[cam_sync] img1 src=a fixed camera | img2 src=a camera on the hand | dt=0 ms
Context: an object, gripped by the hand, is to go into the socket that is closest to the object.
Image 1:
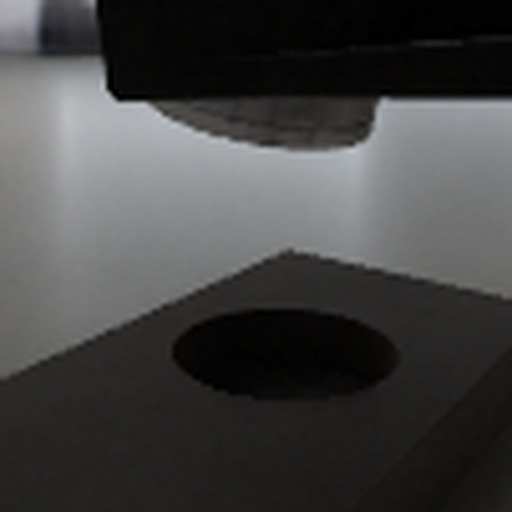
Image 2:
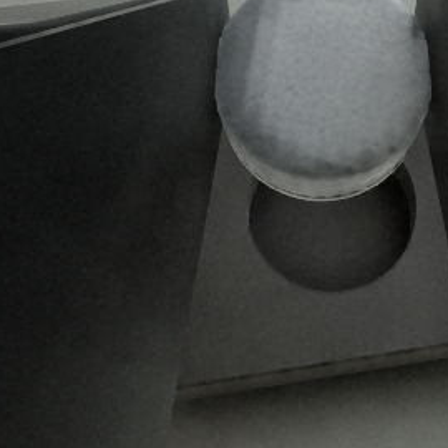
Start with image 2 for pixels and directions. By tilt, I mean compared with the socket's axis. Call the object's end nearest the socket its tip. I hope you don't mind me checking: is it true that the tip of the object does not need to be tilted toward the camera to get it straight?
No
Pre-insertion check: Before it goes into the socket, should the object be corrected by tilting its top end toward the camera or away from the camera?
Its top end should be tilted 10.7° away from the camera.
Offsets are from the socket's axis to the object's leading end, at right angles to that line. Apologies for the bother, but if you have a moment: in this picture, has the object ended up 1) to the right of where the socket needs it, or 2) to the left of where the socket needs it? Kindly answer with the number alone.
2
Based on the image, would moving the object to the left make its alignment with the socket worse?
Yes
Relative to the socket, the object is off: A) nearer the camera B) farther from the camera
B
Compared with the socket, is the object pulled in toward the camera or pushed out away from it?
Pushed out
